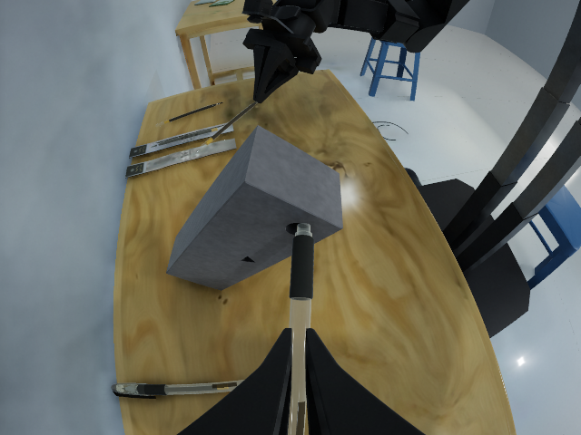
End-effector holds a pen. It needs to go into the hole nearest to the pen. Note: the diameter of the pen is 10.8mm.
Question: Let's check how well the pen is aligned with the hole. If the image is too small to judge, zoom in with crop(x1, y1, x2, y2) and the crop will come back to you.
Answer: crop(240, 180, 370, 310)
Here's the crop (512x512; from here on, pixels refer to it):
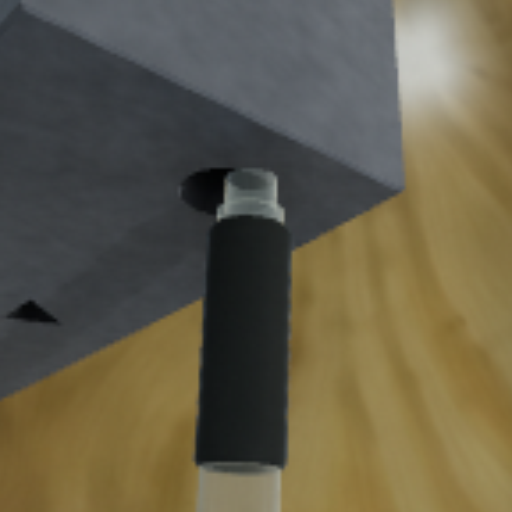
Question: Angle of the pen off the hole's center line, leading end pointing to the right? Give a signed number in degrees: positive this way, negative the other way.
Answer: 0
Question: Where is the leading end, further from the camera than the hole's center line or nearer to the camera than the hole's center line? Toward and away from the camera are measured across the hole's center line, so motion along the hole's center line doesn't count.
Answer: nearer
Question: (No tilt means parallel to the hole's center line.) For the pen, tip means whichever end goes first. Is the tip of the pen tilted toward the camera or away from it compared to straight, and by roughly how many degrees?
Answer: Toward the camera, 7°
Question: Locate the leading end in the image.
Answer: (251, 179)
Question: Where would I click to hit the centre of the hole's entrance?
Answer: (226, 193)
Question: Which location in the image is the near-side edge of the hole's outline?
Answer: (226, 167)
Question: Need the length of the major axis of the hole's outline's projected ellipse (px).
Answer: 94 px
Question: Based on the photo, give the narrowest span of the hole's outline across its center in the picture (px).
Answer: 48 px
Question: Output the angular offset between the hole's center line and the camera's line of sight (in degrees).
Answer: 59 degrees
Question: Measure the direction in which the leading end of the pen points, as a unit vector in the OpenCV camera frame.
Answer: [0.05, -0.90, 0.44]
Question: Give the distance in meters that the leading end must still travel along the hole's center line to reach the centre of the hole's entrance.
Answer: 0.0016 m
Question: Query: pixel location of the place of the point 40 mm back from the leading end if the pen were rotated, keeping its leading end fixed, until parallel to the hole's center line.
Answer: (238, 486)
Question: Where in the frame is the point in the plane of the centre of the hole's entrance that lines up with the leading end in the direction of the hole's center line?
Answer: (252, 168)
